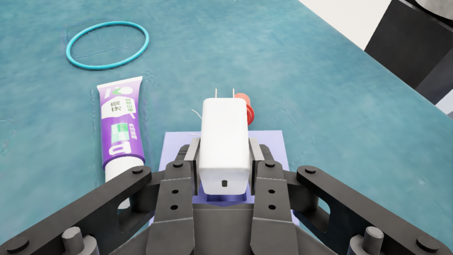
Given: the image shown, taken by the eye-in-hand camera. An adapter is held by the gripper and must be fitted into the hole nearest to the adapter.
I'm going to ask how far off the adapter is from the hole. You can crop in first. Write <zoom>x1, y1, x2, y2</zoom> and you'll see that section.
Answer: <zoom>150, 100, 300, 250</zoom>
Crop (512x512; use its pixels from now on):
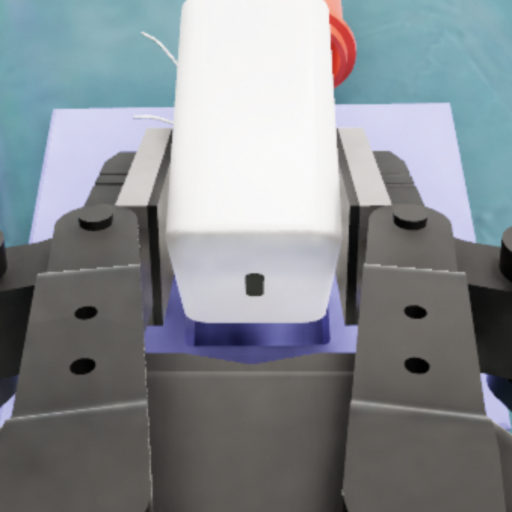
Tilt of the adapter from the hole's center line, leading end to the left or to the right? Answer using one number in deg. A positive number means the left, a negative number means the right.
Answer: 1
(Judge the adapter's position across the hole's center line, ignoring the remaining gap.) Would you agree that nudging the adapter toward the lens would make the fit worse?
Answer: No
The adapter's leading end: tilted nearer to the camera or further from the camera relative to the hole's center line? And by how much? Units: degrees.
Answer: 3° further
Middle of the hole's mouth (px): [256, 234]
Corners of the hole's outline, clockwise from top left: [194, 140], [317, 139], [330, 345], [184, 347]
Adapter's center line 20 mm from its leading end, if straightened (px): [254, 170]
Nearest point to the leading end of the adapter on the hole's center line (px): [256, 225]
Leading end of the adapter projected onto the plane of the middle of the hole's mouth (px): [256, 223]
